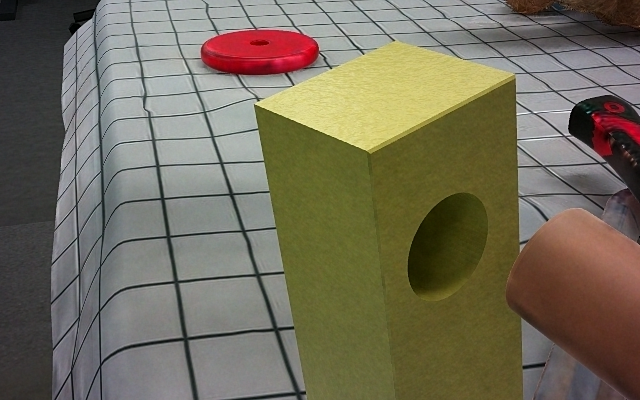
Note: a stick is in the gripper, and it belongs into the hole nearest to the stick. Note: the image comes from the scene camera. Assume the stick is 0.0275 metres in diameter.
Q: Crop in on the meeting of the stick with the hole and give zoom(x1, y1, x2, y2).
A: zoom(250, 10, 640, 400)
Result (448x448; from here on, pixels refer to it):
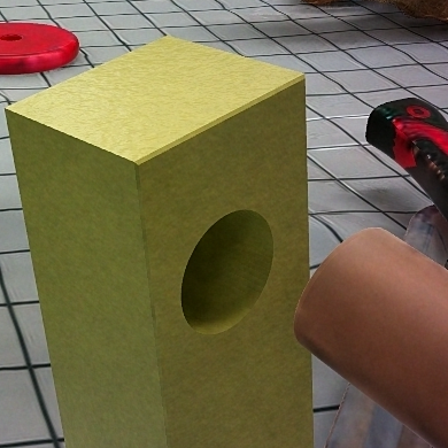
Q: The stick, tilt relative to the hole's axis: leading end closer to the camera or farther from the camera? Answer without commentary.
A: closer
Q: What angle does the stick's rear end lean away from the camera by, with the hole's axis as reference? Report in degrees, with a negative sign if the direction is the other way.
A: +7
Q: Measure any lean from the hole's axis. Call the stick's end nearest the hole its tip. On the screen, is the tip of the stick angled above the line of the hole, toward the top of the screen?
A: Yes
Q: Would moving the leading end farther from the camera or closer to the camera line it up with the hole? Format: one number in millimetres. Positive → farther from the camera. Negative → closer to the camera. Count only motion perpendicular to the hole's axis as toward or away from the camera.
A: +5.3
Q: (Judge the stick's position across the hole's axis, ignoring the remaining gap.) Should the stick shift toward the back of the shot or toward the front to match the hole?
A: Toward the back
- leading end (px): (339, 285)
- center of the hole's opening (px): (228, 272)
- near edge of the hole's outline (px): (190, 256)
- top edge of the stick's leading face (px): (380, 226)
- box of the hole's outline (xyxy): [180, 210, 273, 334]
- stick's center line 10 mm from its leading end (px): (380, 314)
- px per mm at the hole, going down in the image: 4.6
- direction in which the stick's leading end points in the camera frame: [-0.62, -0.51, 0.59]
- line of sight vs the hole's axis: 54°
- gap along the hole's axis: 28.9 mm
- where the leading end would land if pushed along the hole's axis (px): (229, 236)
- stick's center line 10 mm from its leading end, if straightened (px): (382, 304)
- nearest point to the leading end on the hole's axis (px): (336, 324)
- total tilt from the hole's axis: 13°
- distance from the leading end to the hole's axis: 9.0 mm
